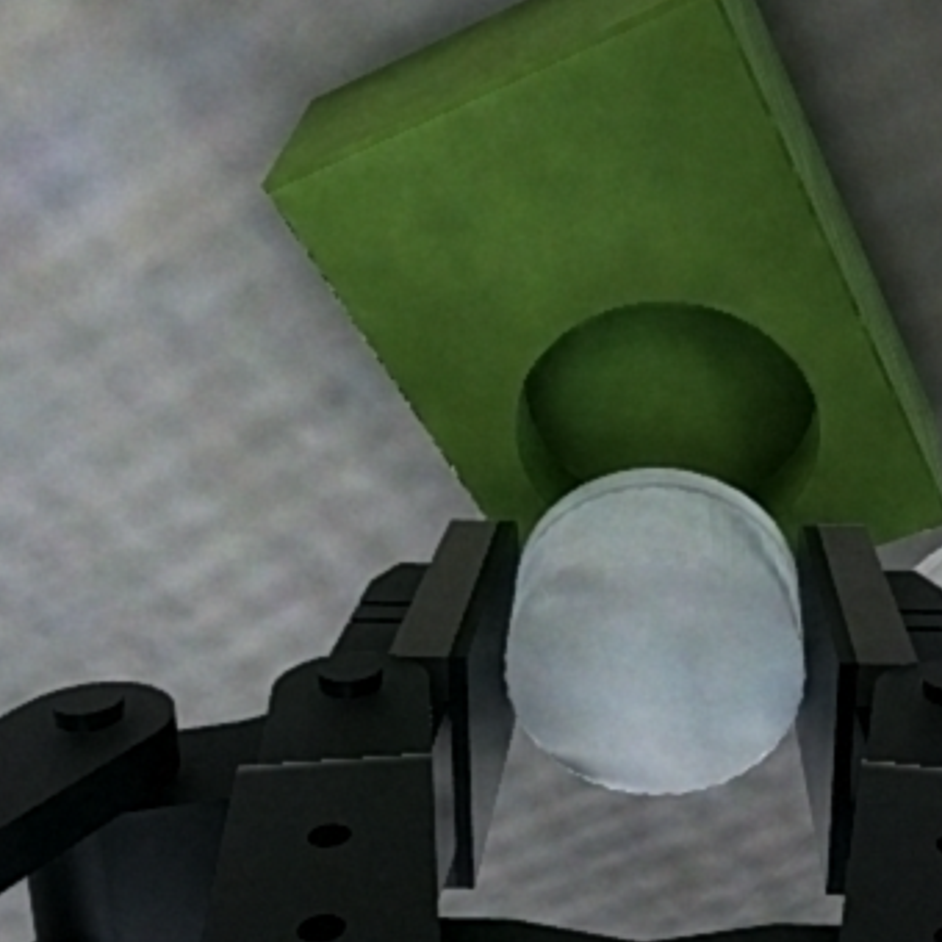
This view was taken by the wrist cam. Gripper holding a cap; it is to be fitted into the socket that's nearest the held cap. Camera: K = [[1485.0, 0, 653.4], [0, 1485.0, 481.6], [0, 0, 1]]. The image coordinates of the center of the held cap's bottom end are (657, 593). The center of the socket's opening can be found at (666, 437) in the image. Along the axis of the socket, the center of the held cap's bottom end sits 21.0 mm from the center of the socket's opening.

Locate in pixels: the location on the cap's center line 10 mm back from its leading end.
(654, 646)
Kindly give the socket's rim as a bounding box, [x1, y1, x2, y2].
[515, 302, 820, 556]
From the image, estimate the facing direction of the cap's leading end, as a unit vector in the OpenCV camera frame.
[0.03, -0.48, 0.88]
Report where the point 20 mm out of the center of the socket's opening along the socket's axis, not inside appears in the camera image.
(658, 544)
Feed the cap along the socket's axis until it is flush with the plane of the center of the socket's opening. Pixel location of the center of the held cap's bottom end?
(665, 478)
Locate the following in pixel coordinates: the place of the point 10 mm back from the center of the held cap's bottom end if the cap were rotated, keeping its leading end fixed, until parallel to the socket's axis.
(652, 657)
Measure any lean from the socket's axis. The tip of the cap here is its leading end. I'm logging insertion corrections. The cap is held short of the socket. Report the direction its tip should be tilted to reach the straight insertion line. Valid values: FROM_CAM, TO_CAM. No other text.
TO_CAM
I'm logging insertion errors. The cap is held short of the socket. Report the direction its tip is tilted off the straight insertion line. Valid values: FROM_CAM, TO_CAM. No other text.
FROM_CAM
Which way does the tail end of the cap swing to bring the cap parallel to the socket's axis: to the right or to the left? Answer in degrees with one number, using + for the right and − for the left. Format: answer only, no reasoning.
0
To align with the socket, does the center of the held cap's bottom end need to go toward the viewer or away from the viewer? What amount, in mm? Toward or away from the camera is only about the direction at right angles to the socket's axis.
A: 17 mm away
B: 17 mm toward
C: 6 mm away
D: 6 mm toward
D
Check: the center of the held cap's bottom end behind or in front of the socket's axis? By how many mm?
6 mm behind
